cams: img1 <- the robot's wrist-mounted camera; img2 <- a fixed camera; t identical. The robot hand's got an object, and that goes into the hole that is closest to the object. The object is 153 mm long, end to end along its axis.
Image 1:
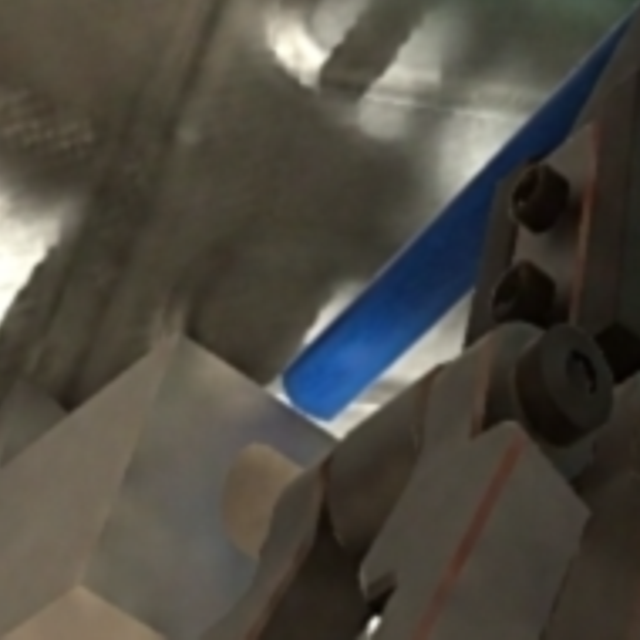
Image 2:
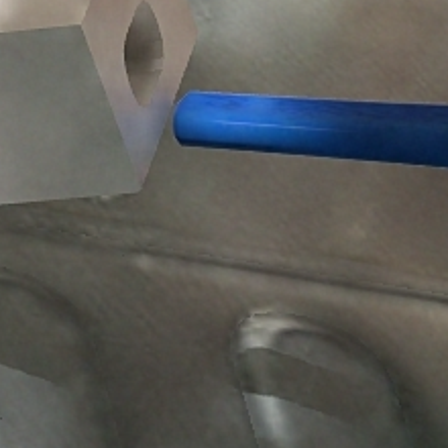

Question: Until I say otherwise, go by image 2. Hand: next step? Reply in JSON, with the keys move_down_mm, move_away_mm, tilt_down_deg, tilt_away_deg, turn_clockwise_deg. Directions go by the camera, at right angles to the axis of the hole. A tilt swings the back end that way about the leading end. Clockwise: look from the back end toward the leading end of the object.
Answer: {"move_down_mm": -9.4, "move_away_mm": -8.5, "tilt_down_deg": -9, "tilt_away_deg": -7, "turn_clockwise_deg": 0}
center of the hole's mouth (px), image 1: (278, 511)
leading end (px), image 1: (302, 399)
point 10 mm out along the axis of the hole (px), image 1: (329, 477)
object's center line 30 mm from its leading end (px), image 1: (457, 250)
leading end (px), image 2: (176, 118)
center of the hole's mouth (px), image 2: (143, 53)
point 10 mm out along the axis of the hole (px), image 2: (211, 46)
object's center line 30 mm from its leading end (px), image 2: (387, 130)
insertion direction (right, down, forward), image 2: [-0.92, 0.10, 0.39]
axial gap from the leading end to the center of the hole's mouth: 0.6 mm
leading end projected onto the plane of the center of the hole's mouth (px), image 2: (171, 118)
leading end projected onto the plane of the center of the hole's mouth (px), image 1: (299, 401)
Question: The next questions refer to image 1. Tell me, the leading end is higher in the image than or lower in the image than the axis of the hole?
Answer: higher
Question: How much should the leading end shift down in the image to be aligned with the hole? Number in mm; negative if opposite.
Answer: 8.8
